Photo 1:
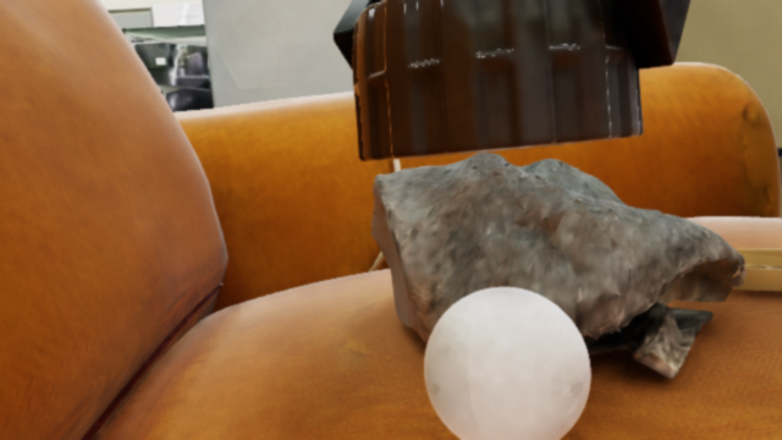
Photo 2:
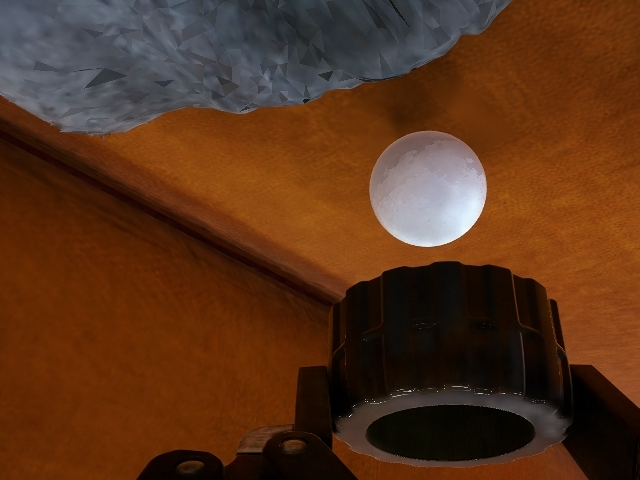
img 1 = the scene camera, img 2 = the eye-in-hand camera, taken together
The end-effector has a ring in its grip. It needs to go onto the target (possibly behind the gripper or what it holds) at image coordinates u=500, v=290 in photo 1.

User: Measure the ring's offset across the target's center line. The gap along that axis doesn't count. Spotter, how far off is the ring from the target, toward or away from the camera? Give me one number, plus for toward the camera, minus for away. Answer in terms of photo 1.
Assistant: -2.3 mm

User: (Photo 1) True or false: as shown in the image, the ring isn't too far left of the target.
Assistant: True

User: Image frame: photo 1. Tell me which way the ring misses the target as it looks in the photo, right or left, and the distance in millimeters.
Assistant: Right, 1.2 millimeters
